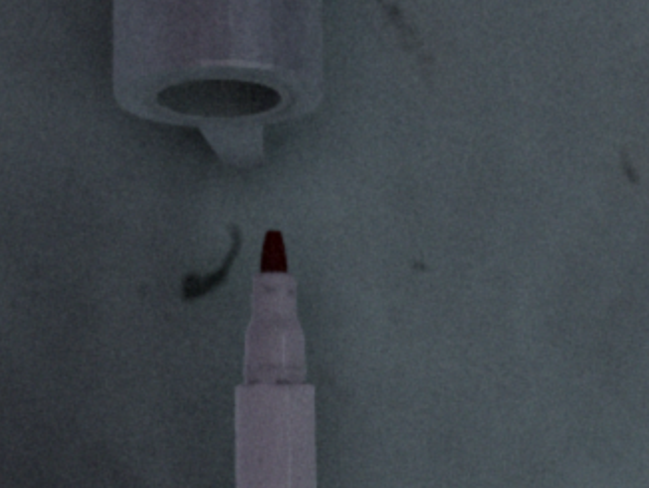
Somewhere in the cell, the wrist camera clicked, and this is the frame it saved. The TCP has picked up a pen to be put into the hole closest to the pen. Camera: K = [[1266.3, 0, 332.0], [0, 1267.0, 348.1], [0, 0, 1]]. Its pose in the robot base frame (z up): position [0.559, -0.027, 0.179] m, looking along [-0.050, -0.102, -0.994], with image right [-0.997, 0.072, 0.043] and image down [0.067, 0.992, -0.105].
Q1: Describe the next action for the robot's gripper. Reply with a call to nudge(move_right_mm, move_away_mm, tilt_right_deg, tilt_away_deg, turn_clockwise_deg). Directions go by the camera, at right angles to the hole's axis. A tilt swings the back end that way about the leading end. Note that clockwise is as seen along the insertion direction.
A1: nudge(-6.1, -2.3, 0, 0, 0)
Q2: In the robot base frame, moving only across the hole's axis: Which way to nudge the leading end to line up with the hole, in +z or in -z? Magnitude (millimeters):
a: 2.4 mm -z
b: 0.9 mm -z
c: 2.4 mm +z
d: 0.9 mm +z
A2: c
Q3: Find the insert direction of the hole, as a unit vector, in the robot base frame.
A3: [-0.05, -1.00, 0.00]
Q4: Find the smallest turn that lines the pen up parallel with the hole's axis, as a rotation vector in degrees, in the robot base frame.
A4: [0, 0, 0]
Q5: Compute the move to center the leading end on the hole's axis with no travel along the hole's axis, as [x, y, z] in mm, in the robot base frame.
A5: [6.0, -0.3, 2.4]
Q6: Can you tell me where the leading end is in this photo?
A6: (273, 230)
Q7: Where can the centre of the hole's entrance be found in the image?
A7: (219, 99)
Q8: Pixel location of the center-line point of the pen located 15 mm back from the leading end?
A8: (274, 358)
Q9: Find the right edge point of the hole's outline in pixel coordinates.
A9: (281, 99)
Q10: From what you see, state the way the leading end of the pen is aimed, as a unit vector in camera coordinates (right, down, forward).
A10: [-0.01, -1.00, 0.10]
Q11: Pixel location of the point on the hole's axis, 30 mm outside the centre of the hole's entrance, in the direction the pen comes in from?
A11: (222, 356)
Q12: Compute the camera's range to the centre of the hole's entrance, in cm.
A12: 15.1 cm
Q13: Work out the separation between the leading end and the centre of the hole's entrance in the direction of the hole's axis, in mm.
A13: 15.1 mm
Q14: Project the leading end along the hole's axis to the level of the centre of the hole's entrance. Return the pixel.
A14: (271, 104)
